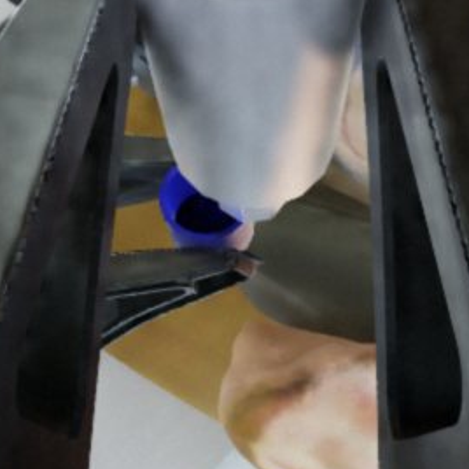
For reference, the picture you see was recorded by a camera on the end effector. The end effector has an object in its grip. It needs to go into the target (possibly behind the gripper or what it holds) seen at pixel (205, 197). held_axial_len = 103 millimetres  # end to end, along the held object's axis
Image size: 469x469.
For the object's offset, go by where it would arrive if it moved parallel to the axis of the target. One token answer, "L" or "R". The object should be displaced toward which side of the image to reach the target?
L
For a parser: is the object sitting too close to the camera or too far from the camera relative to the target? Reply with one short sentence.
It is too close to the camera.
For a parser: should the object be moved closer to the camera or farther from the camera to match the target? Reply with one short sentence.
It should be moved farther from the camera.
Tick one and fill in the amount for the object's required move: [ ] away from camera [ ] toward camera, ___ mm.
Away from camera, 1.1 mm
